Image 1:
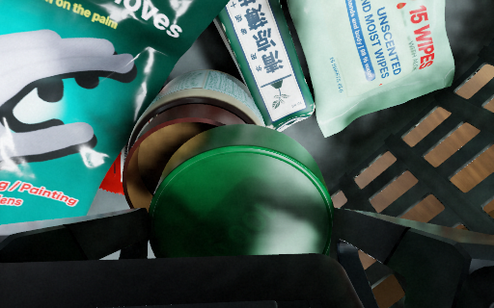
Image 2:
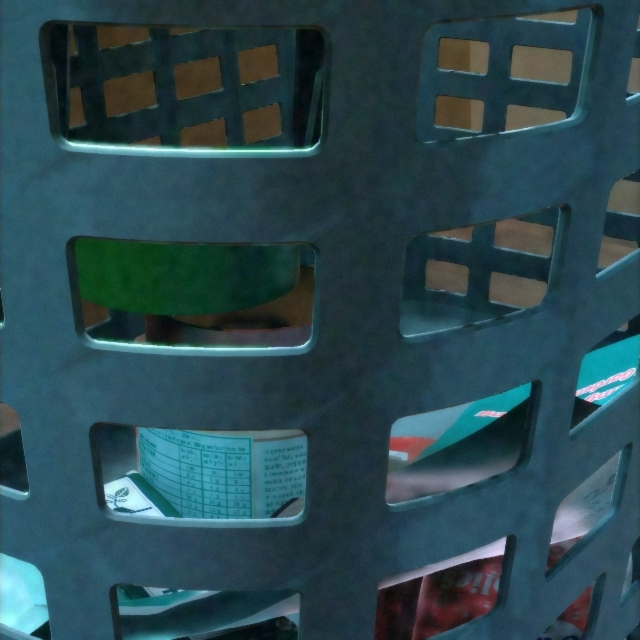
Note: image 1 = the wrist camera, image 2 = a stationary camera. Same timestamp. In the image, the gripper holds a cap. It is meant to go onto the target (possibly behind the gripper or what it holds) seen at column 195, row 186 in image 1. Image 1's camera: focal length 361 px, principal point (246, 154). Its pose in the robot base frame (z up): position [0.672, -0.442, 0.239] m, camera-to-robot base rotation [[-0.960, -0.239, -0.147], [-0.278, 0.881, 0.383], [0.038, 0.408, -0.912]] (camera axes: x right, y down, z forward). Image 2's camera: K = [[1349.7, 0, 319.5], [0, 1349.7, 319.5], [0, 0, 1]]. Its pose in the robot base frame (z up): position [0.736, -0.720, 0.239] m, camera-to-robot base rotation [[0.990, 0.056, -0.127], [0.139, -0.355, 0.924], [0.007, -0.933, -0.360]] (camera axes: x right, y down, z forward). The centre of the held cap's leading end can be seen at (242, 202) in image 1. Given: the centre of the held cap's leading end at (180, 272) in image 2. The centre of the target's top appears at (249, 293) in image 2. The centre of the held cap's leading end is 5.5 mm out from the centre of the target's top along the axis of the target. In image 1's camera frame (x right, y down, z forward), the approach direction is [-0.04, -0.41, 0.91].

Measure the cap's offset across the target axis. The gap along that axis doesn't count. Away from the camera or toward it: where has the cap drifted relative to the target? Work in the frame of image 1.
Away from it
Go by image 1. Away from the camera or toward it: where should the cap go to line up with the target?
Toward it
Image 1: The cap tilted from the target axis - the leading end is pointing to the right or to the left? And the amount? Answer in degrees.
1.7° right
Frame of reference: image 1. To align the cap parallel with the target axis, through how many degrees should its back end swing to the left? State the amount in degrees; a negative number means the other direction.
-1.7
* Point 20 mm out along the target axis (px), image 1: (190, 213)
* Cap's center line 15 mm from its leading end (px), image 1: (241, 224)
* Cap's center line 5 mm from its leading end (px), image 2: (180, 255)
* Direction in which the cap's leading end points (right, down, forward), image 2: [-0.04, 0.93, 0.37]
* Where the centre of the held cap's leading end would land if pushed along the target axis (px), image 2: (181, 290)
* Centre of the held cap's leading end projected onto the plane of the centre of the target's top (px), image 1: (241, 195)
